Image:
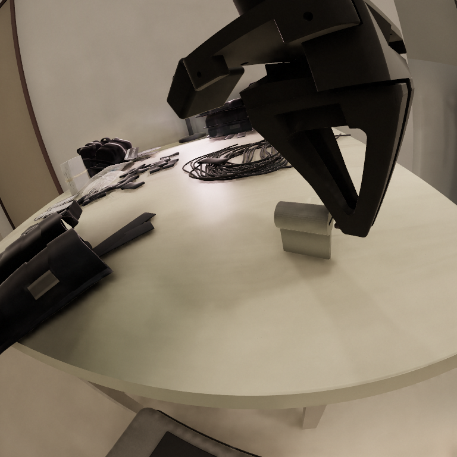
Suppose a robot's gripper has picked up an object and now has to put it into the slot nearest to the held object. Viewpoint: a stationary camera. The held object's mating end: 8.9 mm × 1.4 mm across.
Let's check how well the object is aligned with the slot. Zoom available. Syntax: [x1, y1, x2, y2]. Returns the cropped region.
[280, 170, 380, 270]
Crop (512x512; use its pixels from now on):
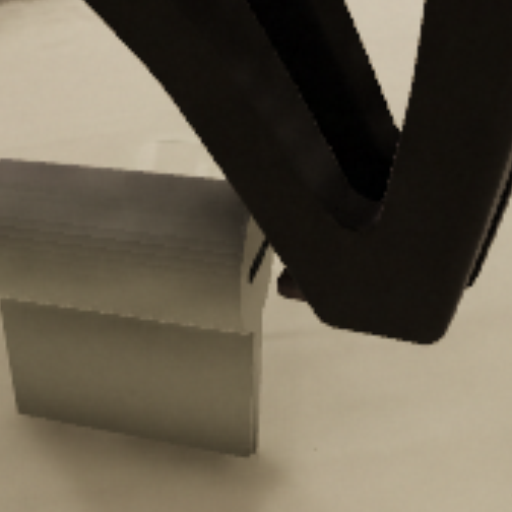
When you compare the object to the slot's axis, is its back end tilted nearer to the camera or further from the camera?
Nearer
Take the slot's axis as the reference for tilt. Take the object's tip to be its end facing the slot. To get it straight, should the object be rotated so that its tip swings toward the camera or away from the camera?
Toward the camera
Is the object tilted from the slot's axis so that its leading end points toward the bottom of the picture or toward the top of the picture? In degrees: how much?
Up, 1.7°
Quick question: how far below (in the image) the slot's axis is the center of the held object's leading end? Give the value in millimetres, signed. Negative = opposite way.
0.8
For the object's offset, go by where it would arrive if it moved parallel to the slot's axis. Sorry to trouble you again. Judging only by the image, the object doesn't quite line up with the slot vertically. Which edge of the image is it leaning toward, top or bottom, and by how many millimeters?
Bottom, 0.8 mm
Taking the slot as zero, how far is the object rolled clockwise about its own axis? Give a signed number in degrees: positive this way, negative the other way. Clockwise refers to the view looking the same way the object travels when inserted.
-1.1
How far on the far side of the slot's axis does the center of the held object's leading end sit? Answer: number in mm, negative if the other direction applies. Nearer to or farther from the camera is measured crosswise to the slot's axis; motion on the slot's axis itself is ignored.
-1.5
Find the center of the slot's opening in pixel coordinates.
(258,259)
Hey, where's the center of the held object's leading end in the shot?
(285,270)
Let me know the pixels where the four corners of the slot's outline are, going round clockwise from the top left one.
(268,229), (268,246), (248,290), (248,272)
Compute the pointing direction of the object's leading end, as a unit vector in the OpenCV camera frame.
[-0.63, -0.16, 0.76]
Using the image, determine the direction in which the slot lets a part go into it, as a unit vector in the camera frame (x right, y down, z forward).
[-0.79, -0.13, 0.59]
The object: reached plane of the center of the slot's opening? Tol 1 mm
No
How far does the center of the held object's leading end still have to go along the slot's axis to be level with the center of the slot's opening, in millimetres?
3.7 mm
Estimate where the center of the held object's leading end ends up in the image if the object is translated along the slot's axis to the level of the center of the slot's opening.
(255,266)
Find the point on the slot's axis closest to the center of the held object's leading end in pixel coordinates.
(289,263)
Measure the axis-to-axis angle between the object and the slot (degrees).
13.2°
